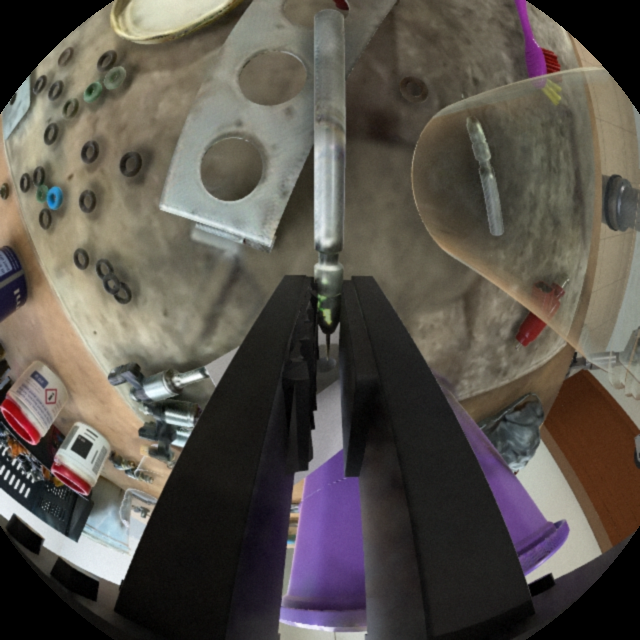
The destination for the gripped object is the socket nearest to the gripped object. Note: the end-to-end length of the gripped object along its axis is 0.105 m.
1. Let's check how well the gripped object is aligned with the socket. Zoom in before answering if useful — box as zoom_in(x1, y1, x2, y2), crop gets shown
zoom_in(260, 280, 400, 420)
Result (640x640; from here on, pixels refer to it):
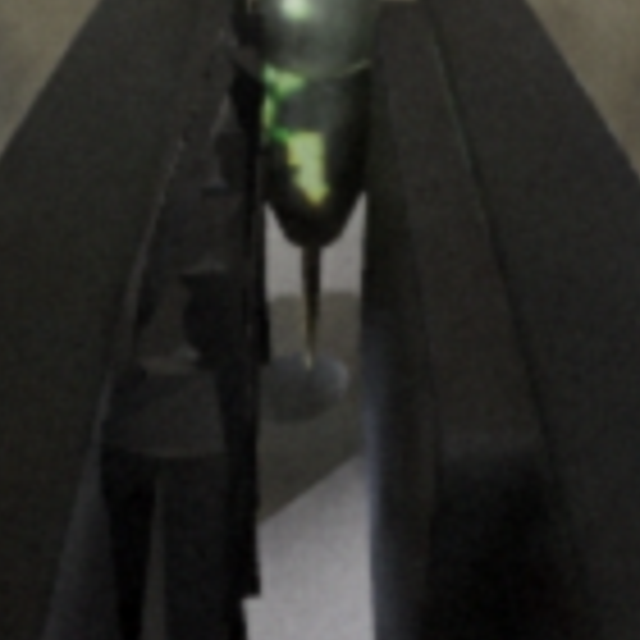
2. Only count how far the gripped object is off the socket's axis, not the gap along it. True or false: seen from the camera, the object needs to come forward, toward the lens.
False
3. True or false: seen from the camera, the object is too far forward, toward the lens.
True
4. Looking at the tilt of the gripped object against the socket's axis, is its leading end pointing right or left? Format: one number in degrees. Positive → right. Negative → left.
-12
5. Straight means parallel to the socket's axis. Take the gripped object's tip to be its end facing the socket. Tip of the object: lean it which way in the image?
Right
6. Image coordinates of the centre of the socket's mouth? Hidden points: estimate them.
(296, 386)
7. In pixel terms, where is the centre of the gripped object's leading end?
(309, 371)
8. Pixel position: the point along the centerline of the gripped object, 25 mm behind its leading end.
(315, 55)
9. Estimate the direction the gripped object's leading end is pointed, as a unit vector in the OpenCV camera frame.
[0.00, 0.86, 0.50]
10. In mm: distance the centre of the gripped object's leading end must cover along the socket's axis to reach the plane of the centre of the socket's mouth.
3 mm
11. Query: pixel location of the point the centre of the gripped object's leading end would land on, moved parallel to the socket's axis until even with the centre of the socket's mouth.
(317, 401)
